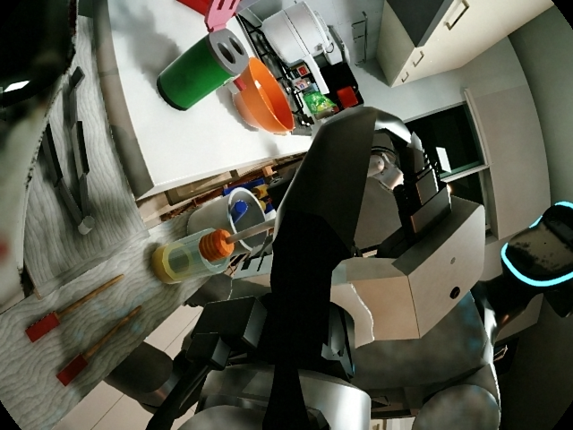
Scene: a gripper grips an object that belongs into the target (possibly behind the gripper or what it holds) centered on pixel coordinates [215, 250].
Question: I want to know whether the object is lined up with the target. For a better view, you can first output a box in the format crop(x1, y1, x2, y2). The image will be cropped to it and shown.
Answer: crop(130, 170, 270, 310)
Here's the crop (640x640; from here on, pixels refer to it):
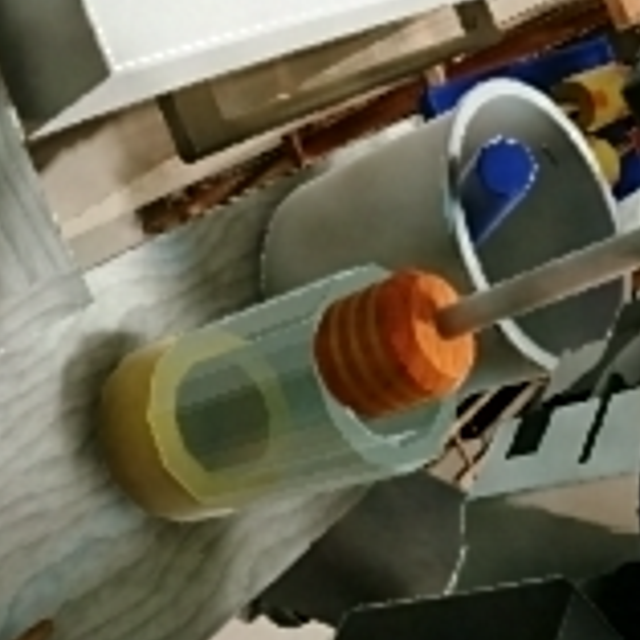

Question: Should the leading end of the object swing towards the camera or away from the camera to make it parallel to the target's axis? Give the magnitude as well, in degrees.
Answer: away, 7°

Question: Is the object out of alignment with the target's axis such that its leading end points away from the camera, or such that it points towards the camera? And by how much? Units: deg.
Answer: towards, 7°

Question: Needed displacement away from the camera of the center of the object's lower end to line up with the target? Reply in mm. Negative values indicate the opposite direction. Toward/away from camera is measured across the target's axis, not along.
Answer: 14.4

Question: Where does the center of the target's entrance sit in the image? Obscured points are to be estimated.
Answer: (389, 367)

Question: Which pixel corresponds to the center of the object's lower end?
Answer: (347, 363)

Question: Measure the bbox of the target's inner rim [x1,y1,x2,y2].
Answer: [333, 290, 440, 444]

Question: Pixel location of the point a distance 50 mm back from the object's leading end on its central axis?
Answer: (543, 285)

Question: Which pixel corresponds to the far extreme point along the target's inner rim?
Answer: (436, 351)

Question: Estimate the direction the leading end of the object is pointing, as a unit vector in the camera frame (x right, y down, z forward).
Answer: [-0.89, 0.36, 0.28]

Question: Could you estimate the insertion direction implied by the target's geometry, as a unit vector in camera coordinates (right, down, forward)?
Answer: [-0.87, 0.30, 0.39]

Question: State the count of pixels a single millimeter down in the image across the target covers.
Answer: 4.5

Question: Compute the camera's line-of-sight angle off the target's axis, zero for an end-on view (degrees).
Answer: 48°

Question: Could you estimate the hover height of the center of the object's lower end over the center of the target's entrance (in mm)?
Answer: 1.6 mm

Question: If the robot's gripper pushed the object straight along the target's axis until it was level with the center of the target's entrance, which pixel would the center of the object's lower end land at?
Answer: (342, 364)

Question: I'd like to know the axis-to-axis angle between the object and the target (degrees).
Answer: 7°
